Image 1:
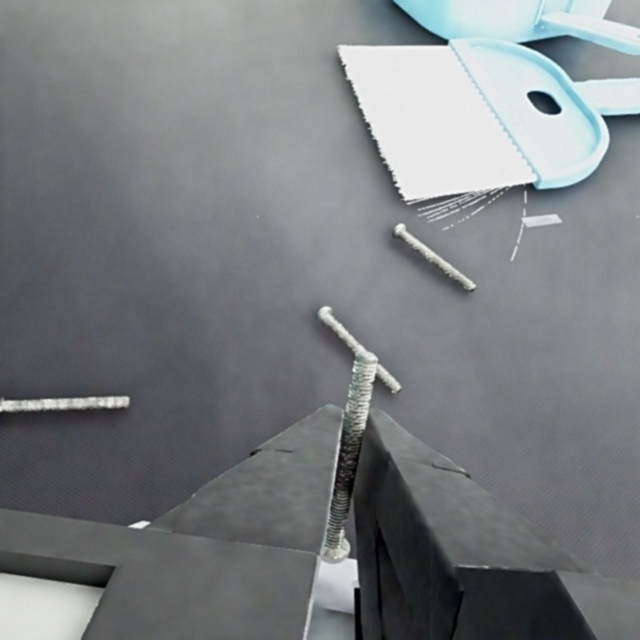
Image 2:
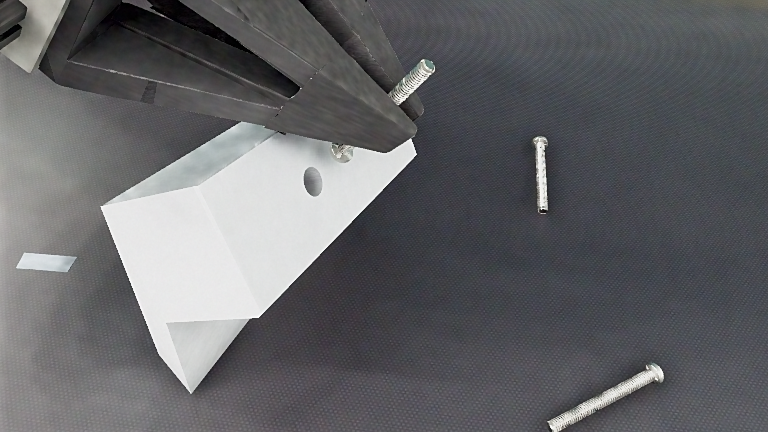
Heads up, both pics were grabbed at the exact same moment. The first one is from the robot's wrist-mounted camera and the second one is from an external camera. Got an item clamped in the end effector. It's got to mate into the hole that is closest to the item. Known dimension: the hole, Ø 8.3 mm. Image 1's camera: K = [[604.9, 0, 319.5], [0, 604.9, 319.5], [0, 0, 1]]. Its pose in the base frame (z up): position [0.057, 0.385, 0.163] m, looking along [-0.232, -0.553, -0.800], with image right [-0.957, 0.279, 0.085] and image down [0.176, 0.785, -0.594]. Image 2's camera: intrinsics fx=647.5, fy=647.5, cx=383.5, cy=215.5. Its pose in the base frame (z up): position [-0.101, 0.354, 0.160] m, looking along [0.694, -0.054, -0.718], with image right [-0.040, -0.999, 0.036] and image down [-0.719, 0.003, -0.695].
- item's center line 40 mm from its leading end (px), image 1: (364, 368)
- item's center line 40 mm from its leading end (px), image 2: (422, 71)
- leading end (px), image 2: (337, 154)

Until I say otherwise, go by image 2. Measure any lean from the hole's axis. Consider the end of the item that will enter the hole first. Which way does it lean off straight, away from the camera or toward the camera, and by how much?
Away from the camera, 16°

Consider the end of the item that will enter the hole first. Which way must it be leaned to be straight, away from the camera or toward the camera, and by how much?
Toward the camera, 16°
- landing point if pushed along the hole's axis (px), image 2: (322, 157)

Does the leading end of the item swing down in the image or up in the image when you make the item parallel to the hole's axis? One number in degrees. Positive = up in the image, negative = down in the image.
21
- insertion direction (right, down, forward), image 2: [-0.84, 0.12, 0.53]
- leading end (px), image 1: (330, 555)
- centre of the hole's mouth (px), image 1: (371, 586)

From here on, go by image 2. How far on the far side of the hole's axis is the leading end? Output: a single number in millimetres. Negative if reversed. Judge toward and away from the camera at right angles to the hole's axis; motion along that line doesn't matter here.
6.7

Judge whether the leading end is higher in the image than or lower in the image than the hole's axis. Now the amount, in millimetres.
higher, 6.0 mm
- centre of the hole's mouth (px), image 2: (313, 181)
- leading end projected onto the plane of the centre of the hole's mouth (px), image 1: (326, 583)
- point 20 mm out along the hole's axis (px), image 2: (373, 170)
